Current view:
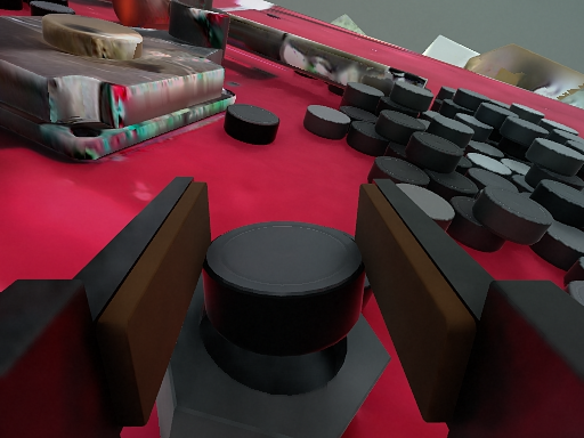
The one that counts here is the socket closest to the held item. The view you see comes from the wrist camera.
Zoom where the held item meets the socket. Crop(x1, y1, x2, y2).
crop(160, 158, 440, 438)
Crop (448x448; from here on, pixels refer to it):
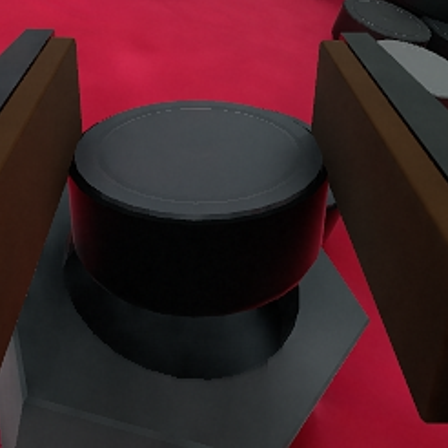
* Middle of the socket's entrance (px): (185, 264)
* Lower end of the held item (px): (198, 234)
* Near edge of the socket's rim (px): (147, 369)
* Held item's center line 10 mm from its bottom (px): (198, 172)
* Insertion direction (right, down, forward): [-0.26, 0.81, 0.53]
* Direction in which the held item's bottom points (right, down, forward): [-0.02, 0.93, 0.37]
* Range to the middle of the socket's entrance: 9.2 cm
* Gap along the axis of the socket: 6.2 mm
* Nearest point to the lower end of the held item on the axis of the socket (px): (195, 235)
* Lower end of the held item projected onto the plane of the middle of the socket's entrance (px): (187, 263)
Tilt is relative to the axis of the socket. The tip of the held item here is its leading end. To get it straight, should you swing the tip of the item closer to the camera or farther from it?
farther
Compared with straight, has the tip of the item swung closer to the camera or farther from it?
closer
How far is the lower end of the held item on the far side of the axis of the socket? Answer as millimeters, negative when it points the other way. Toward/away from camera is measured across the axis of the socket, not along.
0.3
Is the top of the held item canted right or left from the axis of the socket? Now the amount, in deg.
Left, 16.0 degrees
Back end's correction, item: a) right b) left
a
